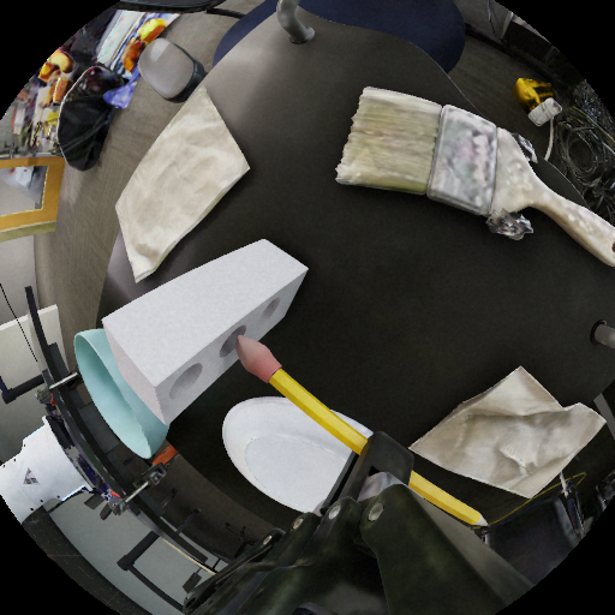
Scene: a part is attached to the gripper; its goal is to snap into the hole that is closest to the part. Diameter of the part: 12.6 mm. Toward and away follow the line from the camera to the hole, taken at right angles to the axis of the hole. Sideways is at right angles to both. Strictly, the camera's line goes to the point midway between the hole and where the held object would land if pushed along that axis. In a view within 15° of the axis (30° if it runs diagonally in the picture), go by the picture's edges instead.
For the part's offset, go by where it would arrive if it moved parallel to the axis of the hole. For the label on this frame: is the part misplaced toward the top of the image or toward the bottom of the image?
Top
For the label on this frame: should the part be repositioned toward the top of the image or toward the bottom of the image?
Bottom
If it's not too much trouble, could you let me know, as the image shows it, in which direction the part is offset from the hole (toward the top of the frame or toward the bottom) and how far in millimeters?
Toward the top of the frame, 1.6 mm
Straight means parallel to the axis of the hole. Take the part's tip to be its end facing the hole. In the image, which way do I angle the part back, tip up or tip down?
Tip down
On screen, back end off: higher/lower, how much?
Lower, 4°
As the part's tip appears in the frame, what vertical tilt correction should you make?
Tip tilted down
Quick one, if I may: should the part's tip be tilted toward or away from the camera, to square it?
Toward
